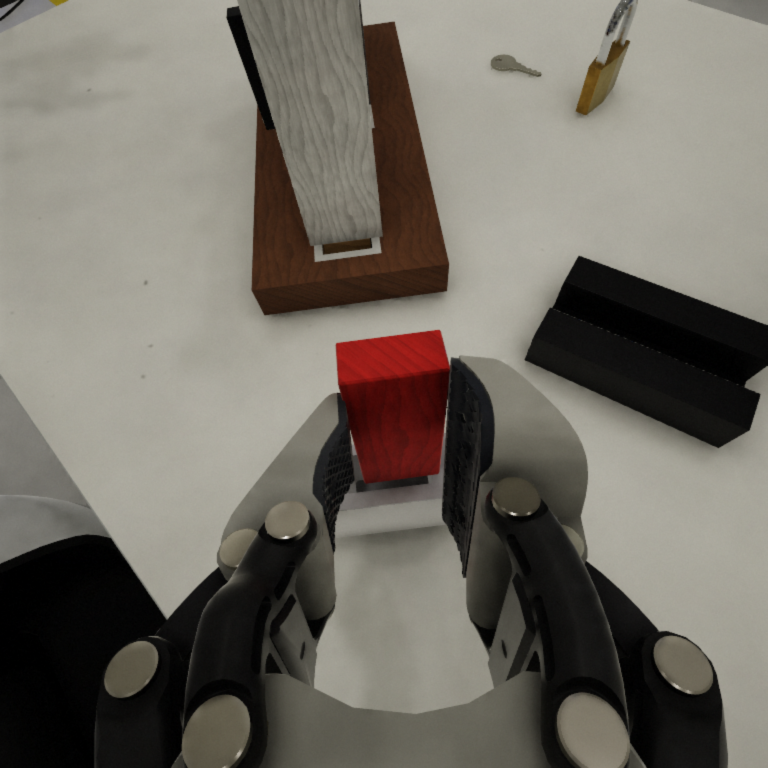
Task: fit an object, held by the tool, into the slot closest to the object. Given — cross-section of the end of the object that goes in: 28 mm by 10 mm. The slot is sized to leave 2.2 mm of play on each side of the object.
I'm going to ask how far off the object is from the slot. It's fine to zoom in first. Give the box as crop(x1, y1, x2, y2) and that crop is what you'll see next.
crop(290, 340, 520, 570)
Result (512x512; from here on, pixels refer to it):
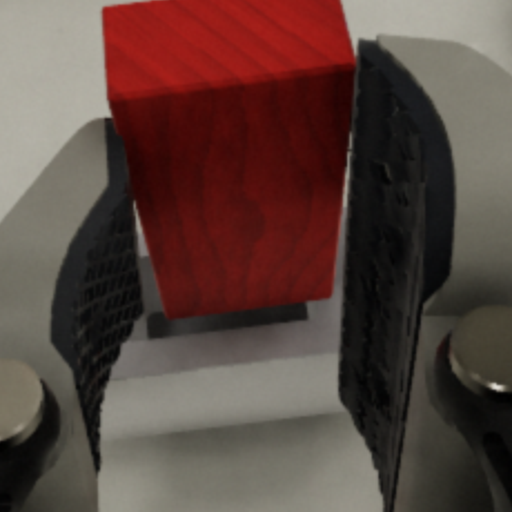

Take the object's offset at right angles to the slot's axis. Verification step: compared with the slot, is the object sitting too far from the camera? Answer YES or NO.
NO

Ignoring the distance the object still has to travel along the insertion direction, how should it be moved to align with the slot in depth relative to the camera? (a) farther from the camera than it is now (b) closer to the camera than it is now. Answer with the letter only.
a

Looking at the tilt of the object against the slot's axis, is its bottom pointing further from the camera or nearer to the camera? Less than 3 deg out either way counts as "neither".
nearer

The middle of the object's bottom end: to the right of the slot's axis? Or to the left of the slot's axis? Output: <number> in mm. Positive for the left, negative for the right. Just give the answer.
-4.7

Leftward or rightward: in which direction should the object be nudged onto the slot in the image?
Leftward

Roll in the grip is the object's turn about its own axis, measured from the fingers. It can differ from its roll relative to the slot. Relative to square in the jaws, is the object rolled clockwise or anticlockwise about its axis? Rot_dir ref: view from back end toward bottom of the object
anticlockwise

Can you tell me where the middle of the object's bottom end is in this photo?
[247, 297]

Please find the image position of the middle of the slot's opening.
[217, 288]

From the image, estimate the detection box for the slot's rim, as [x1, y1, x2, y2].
[119, 235, 319, 342]

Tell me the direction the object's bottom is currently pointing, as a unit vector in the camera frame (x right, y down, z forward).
[0.07, 0.60, 0.80]

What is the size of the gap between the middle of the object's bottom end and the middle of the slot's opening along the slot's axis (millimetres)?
0.9 mm

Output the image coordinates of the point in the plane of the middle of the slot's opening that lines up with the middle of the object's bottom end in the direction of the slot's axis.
[248, 298]

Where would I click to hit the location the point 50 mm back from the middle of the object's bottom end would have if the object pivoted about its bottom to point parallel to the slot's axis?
[231, 183]
